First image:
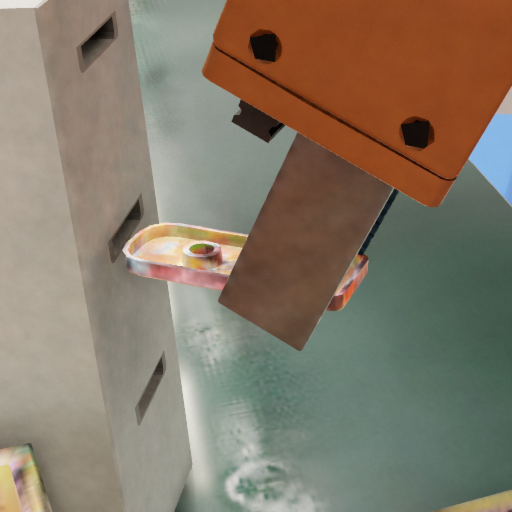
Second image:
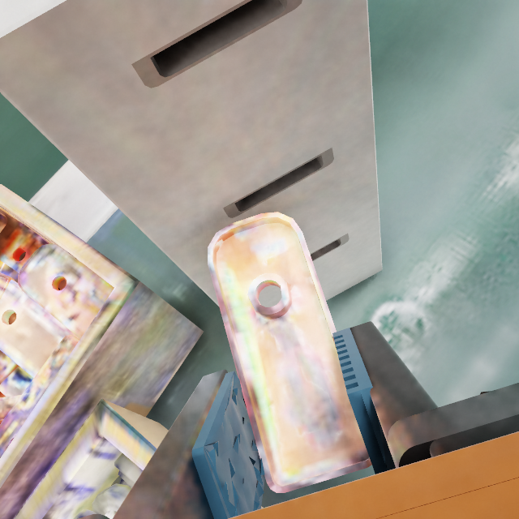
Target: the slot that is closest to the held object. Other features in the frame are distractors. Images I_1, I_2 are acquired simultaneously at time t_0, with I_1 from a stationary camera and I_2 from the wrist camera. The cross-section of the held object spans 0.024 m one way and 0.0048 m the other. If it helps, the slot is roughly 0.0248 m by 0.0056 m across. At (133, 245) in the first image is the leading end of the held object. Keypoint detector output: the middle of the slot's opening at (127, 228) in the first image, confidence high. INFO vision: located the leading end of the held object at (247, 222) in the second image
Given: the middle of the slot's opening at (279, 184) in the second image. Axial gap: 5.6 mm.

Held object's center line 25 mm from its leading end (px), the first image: (219, 260)
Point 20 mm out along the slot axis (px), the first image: (197, 229)
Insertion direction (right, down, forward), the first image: [-0.98, -0.02, 0.22]
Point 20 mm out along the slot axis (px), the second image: (317, 246)
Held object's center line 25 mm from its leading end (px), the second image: (276, 315)
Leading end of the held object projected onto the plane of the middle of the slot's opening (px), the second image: (238, 205)
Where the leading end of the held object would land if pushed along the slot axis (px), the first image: (113, 244)
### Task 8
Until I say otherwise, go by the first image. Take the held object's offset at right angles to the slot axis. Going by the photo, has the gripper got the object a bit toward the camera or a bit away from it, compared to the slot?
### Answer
A bit toward the camera, 10.9 mm.
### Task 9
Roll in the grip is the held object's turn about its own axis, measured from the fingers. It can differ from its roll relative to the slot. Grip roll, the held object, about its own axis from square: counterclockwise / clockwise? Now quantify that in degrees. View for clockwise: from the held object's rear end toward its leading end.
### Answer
2.5° clockwise
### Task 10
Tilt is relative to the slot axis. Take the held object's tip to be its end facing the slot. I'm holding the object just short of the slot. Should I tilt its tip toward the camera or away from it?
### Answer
Toward the camera.
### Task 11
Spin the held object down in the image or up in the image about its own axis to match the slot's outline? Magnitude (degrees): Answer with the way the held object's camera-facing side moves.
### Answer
1.9° down
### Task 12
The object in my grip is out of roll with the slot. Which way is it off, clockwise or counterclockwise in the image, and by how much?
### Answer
Clockwise, by 1.9°.
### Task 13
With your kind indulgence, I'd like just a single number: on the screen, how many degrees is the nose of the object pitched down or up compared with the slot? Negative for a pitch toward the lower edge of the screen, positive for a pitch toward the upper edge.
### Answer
+8.0°
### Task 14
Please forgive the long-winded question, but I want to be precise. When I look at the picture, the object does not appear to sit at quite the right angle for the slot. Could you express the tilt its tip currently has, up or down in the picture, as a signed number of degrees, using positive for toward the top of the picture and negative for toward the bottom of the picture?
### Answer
+8.0°
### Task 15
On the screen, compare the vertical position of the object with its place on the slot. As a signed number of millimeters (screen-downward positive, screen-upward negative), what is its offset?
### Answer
+4.6 mm
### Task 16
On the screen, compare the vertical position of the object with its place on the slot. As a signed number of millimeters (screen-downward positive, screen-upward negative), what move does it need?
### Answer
-4.6 mm
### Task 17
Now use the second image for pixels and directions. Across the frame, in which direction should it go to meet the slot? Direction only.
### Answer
right
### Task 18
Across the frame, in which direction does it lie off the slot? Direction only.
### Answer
left
